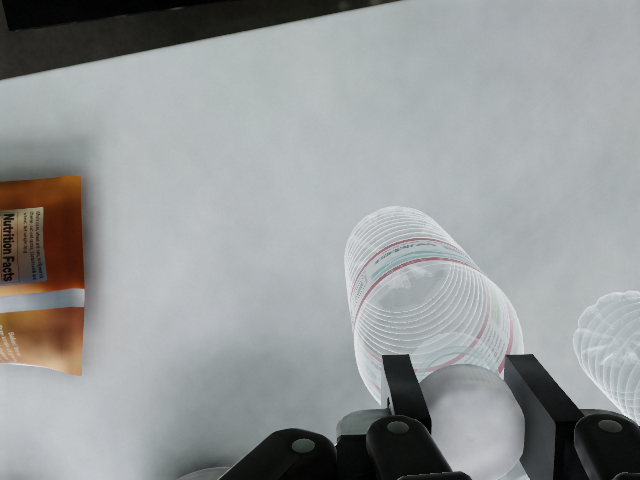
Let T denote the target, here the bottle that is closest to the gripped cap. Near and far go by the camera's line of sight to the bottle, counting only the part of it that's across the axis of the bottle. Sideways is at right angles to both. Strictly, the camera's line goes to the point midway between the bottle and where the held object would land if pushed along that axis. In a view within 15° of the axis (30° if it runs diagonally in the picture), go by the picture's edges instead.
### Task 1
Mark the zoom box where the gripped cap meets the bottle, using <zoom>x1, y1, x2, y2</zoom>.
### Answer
<zoom>250, 140, 590, 480</zoom>
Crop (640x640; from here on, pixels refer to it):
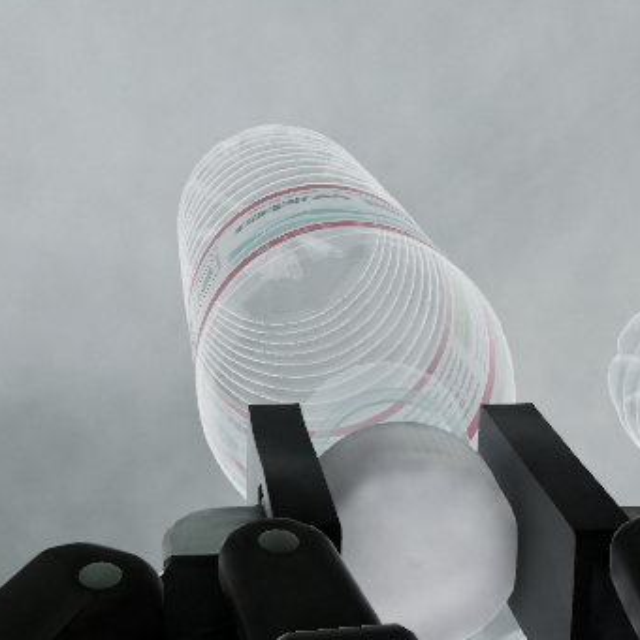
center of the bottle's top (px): (390, 468)
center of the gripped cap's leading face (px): (397, 517)
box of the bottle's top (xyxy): [309, 392, 472, 542]
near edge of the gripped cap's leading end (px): (357, 430)
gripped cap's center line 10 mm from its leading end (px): (414, 556)
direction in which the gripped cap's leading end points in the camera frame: [0.01, -0.21, 0.98]
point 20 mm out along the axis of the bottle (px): (418, 528)
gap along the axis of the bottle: 40.8 mm
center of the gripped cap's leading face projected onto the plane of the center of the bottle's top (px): (343, 396)
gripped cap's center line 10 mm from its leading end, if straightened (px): (414, 557)
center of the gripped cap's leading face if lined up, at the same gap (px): (455, 605)
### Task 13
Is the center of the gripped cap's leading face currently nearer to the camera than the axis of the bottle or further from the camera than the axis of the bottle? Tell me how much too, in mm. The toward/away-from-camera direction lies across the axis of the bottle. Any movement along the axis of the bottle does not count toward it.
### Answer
nearer, 15.5 mm
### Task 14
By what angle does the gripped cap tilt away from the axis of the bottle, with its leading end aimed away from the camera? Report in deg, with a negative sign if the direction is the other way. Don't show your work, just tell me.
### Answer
+1
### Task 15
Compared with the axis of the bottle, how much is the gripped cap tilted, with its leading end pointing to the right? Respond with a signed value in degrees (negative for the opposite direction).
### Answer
0
